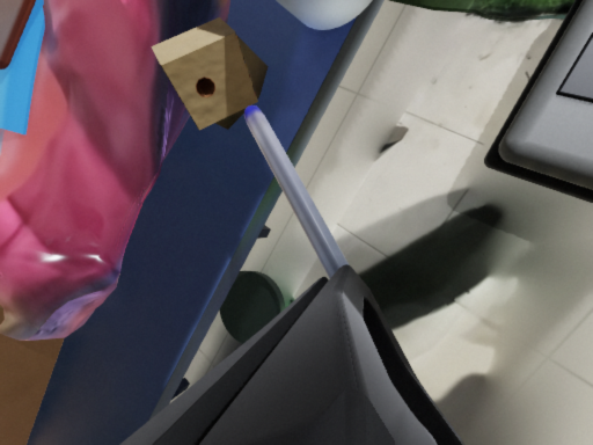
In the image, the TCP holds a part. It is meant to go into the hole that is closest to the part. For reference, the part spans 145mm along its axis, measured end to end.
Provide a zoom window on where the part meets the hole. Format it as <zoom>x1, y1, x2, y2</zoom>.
<zoom>140, 30, 310, 200</zoom>
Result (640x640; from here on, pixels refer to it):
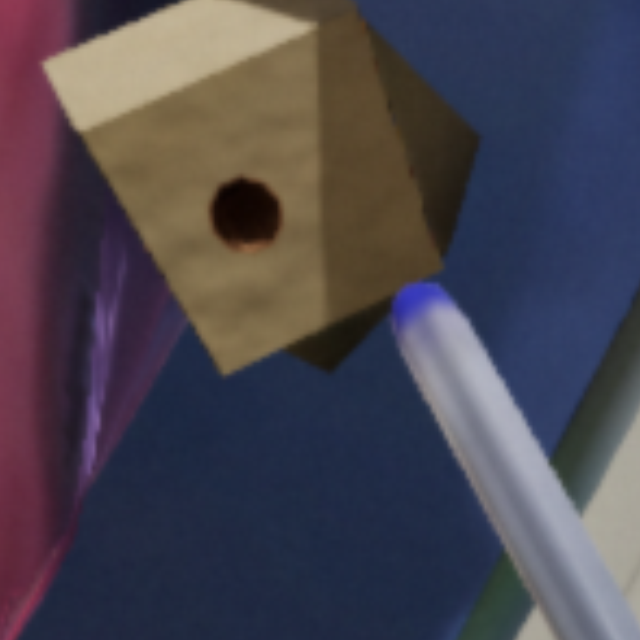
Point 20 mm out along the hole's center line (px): [290, 281]
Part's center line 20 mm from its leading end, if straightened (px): [482, 383]
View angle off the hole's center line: 26°
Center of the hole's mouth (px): [246, 216]
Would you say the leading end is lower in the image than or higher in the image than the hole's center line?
Higher
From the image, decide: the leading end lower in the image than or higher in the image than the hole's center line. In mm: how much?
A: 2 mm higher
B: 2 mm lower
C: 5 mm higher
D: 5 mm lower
A
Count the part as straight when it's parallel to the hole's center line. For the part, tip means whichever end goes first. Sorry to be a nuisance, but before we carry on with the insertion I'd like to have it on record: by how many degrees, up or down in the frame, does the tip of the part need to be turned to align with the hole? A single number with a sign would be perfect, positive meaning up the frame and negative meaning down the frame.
-19°
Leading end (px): [414, 299]
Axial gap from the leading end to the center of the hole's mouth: 35 mm
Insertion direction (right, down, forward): [-0.47, -0.70, 0.54]
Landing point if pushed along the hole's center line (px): [320, 183]
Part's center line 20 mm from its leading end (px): [484, 427]
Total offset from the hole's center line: 11 mm
